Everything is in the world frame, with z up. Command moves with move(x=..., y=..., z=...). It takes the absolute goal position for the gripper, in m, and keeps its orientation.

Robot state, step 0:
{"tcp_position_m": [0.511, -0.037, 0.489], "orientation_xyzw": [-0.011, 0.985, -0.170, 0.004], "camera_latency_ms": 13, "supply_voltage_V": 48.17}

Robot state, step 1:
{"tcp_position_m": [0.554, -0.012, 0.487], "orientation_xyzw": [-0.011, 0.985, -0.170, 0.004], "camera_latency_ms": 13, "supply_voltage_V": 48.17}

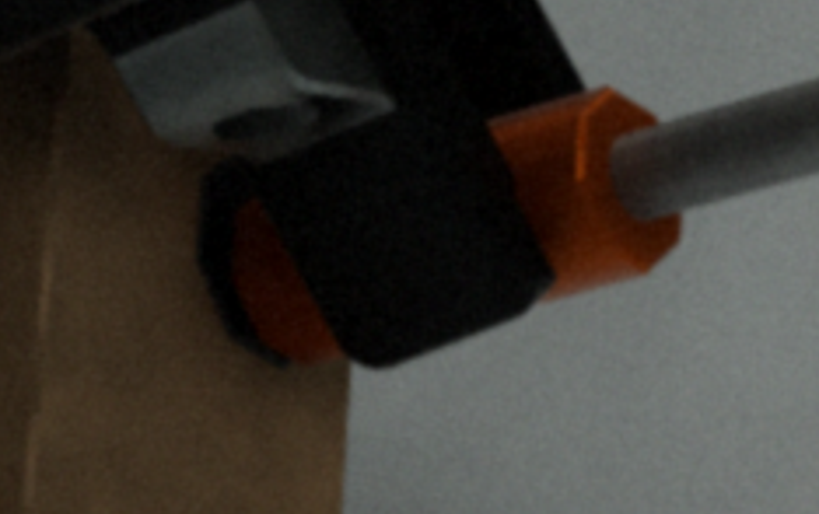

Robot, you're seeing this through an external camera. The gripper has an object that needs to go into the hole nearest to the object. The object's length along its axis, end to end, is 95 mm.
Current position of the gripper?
[0.554, -0.012, 0.487]
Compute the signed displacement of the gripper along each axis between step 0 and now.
[0.043, 0.025, -0.002]
